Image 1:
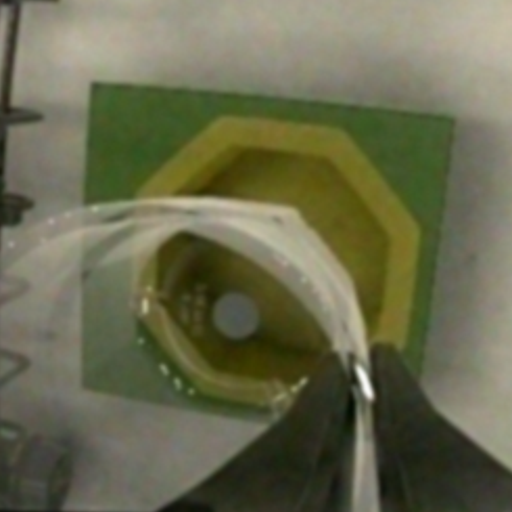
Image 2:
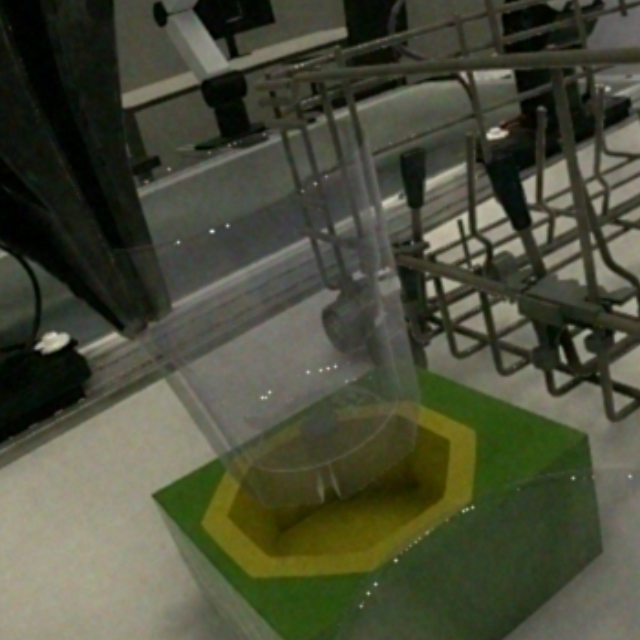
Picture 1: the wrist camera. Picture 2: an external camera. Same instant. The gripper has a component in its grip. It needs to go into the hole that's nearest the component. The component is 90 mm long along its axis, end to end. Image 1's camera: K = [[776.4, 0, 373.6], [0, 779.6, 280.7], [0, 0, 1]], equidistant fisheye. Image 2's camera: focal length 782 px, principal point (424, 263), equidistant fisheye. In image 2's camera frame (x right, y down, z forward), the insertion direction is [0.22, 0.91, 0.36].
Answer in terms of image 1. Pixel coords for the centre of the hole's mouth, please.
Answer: (267, 268)
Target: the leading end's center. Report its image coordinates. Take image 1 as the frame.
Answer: (240, 309)
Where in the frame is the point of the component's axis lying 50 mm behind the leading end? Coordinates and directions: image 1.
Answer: (197, 368)
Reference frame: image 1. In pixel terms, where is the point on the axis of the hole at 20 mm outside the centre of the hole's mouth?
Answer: (248, 285)
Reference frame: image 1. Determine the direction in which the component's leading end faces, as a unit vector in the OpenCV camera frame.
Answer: [0.03, -0.22, 0.97]
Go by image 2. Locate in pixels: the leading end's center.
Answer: (325, 437)
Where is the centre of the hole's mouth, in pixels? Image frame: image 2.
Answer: (339, 479)
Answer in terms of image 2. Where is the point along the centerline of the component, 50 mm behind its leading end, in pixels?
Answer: (269, 304)
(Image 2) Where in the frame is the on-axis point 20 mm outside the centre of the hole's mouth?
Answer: (321, 427)
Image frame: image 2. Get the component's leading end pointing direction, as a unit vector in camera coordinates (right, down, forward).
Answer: [0.26, 0.87, 0.42]
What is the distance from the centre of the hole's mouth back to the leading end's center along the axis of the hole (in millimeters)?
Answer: 9 mm
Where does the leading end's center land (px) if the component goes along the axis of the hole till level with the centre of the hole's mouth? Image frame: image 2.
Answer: (333, 460)
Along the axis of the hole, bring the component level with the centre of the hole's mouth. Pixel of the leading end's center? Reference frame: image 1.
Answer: (248, 301)
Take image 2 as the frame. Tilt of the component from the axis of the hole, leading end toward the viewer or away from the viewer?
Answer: away
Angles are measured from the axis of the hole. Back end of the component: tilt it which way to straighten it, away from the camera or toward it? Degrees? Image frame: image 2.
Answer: Away from the camera, 3°
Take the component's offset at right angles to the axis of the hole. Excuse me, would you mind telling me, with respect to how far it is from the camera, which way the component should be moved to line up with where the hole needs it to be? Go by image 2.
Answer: Nearer the camera
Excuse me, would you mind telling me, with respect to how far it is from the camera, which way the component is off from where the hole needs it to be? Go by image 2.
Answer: Too far from the camera
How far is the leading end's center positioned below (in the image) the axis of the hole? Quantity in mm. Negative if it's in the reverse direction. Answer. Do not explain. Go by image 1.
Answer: 10
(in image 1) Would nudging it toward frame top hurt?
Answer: No
